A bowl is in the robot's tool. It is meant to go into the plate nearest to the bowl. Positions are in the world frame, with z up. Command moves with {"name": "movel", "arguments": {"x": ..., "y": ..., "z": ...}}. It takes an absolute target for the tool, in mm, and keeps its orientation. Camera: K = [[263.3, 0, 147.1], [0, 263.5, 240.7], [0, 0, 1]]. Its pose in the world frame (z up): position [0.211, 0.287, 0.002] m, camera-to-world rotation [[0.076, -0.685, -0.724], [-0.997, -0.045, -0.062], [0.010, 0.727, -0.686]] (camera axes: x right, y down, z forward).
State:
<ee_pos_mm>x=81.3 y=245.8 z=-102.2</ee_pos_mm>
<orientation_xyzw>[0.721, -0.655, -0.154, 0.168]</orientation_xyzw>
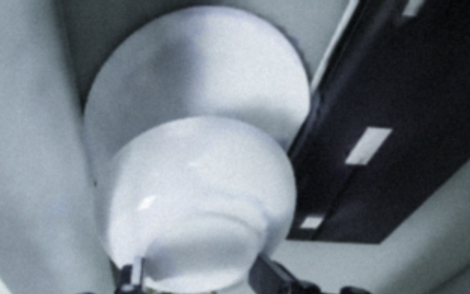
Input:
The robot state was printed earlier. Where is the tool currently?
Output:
x=81.3 y=245.8 z=-102.2
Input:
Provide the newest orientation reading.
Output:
[0.721, -0.655, -0.154, 0.168]
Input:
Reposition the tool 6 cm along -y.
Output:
{"name": "movel", "arguments": {"x": 81.3, "y": 185.8, "z": -102.2}}
